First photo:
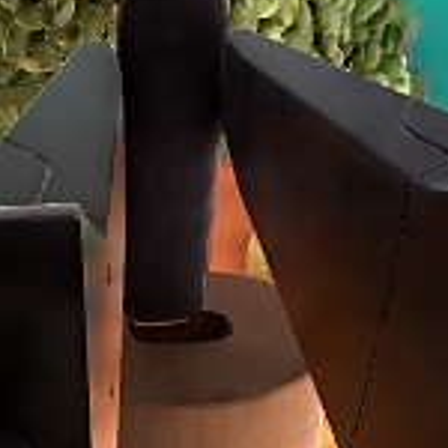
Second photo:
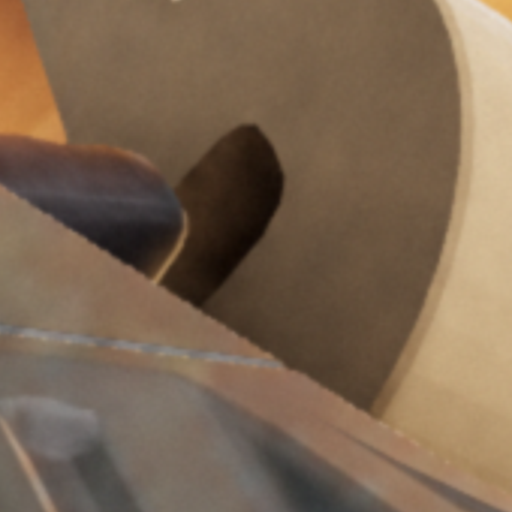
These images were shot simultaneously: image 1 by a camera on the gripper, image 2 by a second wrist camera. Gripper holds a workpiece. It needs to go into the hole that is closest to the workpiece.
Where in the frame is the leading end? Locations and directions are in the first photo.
(160, 314)
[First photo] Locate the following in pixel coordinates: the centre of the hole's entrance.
(180, 327)
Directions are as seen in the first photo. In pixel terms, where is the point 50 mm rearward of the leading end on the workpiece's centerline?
(172, 61)
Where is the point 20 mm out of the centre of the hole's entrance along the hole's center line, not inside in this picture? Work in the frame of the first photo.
(185, 214)
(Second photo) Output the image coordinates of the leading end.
(145, 249)
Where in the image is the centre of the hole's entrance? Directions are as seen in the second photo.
(199, 231)
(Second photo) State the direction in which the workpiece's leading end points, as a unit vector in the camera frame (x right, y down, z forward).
[0.68, 0.18, 0.71]
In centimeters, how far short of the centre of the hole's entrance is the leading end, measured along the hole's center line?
0.3 cm
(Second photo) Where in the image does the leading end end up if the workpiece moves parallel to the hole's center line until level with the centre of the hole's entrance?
(172, 262)
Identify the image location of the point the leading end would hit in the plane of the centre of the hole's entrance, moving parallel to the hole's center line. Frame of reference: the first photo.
(160, 328)
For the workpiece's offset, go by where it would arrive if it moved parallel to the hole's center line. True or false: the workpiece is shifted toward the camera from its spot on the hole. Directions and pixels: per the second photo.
False
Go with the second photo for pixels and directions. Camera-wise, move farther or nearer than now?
Nearer
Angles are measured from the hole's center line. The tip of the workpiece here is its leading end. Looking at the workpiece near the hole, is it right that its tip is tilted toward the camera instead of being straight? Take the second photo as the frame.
No
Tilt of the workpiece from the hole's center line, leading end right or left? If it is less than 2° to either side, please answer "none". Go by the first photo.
none
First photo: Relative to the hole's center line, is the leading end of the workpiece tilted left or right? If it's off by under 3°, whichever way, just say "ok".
ok
